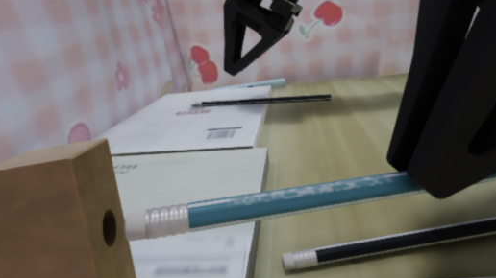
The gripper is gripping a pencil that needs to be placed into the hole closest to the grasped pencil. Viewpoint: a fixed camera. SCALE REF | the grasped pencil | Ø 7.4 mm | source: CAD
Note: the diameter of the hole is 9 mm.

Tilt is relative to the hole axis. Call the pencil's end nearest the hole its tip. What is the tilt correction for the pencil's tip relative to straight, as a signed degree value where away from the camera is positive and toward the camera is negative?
+4°

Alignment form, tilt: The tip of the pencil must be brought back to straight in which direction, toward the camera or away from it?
The tip must be brought back 4° away from the camera.

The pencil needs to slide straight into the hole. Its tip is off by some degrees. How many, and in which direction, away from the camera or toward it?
4 degrees, toward the camera.

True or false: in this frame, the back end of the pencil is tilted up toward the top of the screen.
False

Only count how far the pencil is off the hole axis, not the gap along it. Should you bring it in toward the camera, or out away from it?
Out away from it

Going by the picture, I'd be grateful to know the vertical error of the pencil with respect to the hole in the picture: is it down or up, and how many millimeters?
Down, 0.7 mm

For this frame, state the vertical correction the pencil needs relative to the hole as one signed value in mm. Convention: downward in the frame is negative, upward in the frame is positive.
+0.7 mm
